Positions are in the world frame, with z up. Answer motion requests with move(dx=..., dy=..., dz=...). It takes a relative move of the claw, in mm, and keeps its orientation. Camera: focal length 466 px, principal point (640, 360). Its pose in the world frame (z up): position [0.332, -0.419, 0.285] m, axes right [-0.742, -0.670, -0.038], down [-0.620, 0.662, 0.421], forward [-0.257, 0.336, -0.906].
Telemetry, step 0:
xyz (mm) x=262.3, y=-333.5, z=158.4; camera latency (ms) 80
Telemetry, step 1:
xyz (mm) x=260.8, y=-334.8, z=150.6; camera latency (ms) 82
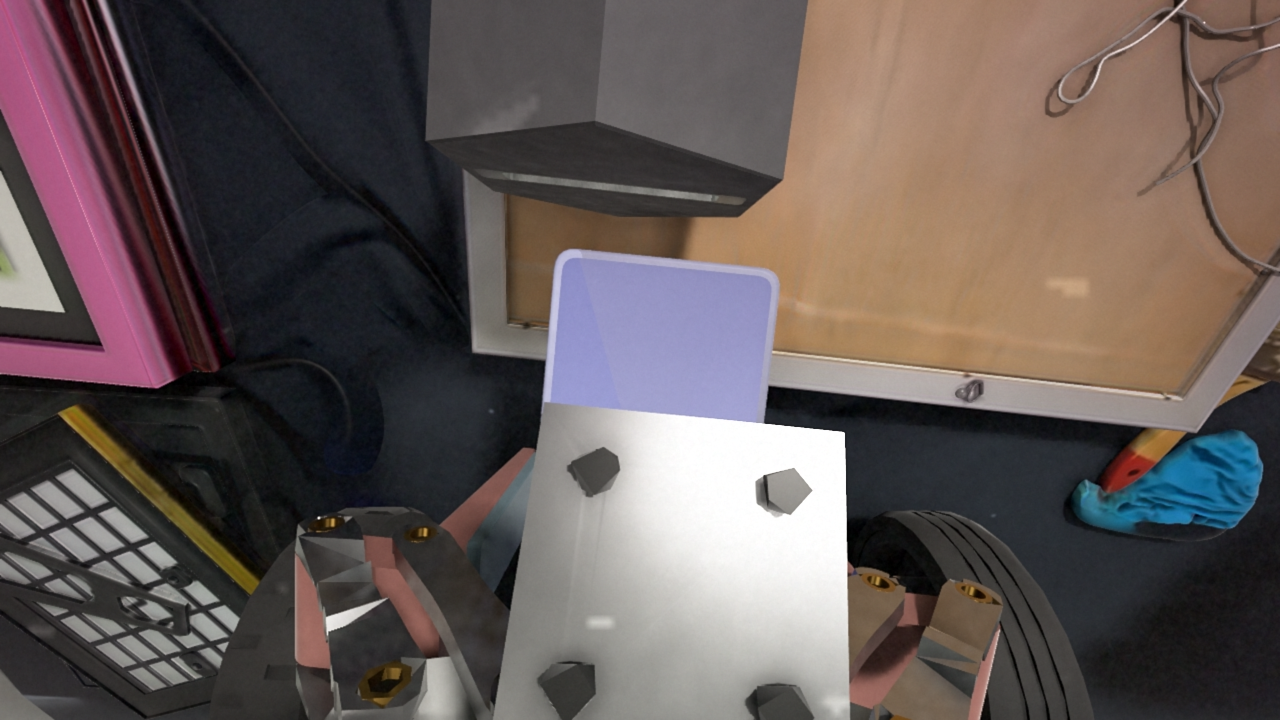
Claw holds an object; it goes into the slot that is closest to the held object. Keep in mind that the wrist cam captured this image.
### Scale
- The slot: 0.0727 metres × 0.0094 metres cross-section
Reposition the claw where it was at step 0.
move(dx=1.5, dy=1.3, dz=7.8)

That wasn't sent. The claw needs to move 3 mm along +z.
move(dx=0.0, dy=0.0, dz=3.0)

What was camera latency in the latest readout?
82 ms
